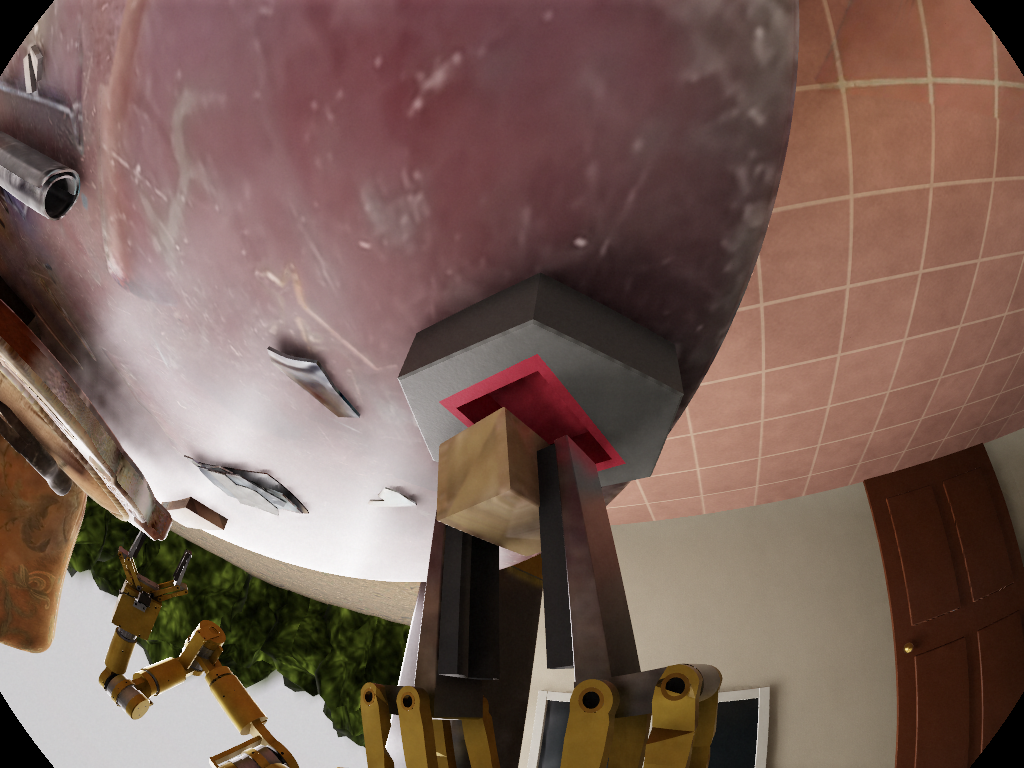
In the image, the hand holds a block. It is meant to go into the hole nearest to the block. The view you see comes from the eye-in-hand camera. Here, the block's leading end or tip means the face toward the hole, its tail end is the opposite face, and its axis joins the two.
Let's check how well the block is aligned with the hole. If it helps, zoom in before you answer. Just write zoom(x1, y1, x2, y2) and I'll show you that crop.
zoom(360, 300, 660, 600)
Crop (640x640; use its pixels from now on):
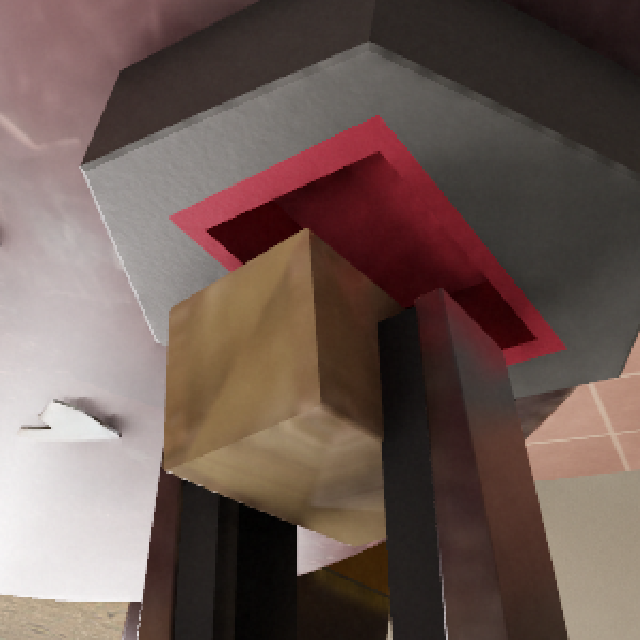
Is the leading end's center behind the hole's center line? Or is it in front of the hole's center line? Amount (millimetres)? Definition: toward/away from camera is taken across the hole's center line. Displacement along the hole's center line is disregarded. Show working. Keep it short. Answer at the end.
Leading end at (327, 336), hole at (380, 289)
Gap along the axis ≈ 7.8 mm
Pushed straight in, it lands at (333, 298)
Its miss has a component of 15.4 px away from the viewer
Scale that way ≈ 3.14 px/mm
Offset = 15.4 / 3.14 = 4.9 mm
So: Behind, 4.9 mm
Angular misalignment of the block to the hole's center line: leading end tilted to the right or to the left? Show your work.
Leading end at (327, 336)
20 mm back along its center line: (335, 442)
If it were straight, that would be at (310, 442)
The difference has a component of 25.1 px to the right
At about 6.32 px/mm, that's 25.1 / 6.32 = 4.0 mm
Its tail end leans asin(4.0 / 20) = 12° that way, so its leading end points to the left
So: Left
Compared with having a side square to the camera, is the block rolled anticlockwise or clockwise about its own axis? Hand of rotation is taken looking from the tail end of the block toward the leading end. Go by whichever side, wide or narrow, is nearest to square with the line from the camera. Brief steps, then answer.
Across its leading end, its midline runs from (258, 363) to (403, 304)
Square to the camera, that would run from (239, 342) to (415, 328)
So it's rolled about 32° anticlockwise
So: Anticlockwise
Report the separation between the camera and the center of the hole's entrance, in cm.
15.0 cm
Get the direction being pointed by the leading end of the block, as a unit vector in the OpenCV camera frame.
[-0.06, -0.75, 0.66]
